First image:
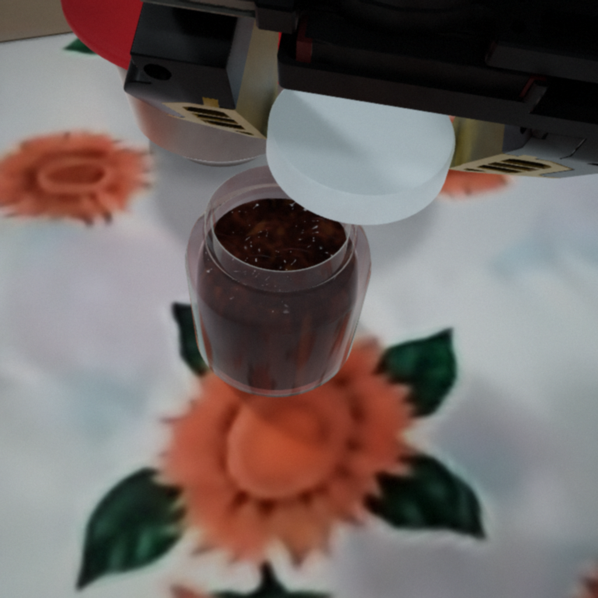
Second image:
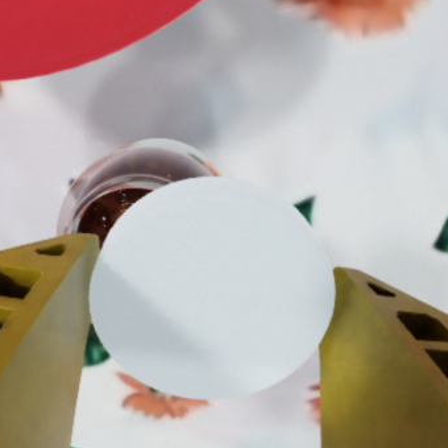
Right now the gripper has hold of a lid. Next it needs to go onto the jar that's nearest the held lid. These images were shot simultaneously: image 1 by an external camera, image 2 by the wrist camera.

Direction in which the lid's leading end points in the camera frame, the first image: [-0.07, 0.52, 0.85]
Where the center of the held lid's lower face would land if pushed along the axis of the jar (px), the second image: (209,251)
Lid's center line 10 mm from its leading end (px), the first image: (362,128)
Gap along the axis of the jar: 2.5 cm
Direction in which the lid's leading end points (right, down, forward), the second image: [-0.08, -0.52, 0.85]
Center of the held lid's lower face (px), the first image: (357,152)
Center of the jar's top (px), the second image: (136,263)
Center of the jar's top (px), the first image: (281,215)
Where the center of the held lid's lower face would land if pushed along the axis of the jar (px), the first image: (347,210)
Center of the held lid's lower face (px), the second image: (211,289)

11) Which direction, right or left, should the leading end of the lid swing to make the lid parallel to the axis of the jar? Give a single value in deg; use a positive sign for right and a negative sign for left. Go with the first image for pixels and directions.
1

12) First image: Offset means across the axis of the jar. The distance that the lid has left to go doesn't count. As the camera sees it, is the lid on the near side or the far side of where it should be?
the far side

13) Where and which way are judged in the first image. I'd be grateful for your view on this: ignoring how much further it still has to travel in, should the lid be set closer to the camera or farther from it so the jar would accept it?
closer
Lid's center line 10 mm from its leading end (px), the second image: (213,313)
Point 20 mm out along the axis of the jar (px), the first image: (284,170)
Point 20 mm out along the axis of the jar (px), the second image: (125,293)

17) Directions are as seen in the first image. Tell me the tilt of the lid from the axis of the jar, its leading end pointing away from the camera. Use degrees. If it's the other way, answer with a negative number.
5

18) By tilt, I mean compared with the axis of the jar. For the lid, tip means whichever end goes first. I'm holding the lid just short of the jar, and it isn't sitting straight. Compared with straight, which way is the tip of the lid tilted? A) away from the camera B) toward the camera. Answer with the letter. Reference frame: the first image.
A

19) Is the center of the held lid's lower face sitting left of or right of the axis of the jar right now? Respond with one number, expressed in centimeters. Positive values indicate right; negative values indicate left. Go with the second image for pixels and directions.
2.1

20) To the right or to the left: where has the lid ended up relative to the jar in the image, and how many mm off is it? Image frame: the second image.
To the right, 21 mm
